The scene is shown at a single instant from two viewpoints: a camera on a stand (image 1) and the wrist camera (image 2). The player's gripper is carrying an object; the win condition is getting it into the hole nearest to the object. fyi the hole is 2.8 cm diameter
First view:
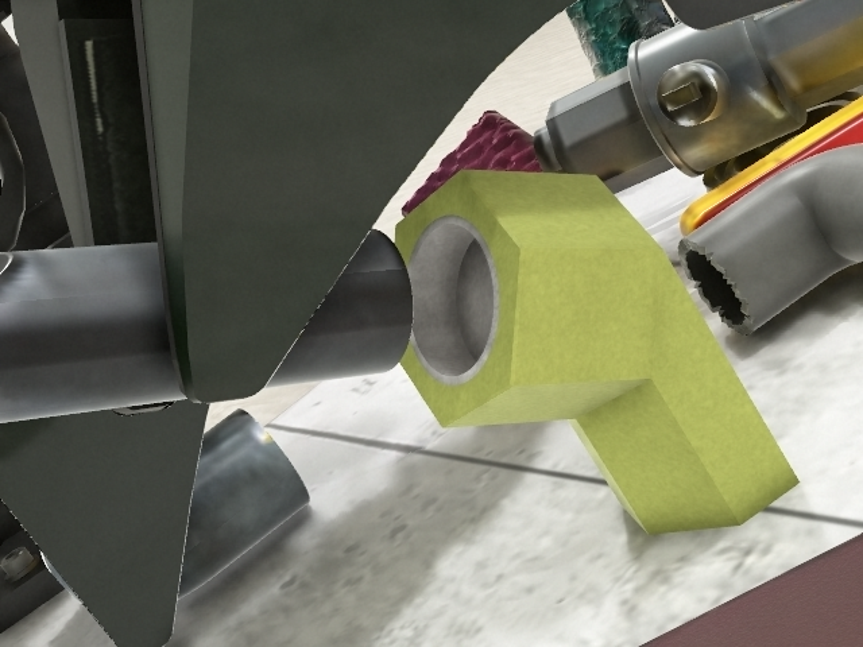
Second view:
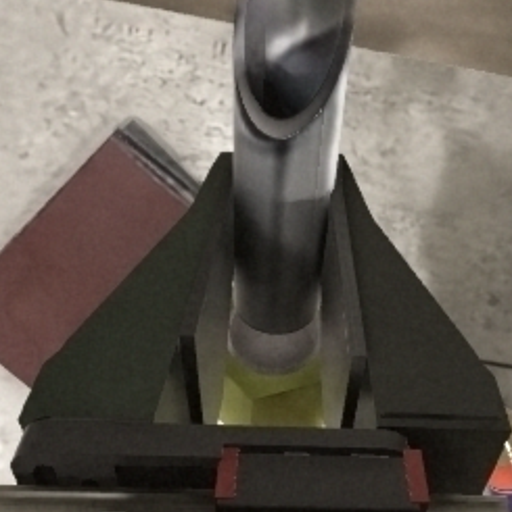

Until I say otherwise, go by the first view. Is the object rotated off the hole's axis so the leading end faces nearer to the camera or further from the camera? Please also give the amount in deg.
further, 1 deg
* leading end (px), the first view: [374, 300]
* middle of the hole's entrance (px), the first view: [449, 300]
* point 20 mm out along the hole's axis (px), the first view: [355, 301]
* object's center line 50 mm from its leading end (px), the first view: [108, 326]
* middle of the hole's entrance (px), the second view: [274, 330]
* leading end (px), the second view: [277, 299]
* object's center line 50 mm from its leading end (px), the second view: [285, 164]
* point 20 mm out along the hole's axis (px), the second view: [277, 290]
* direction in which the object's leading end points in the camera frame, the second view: [-0.07, 0.83, 0.55]
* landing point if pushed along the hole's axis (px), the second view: [275, 330]
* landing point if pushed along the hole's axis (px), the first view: [448, 299]
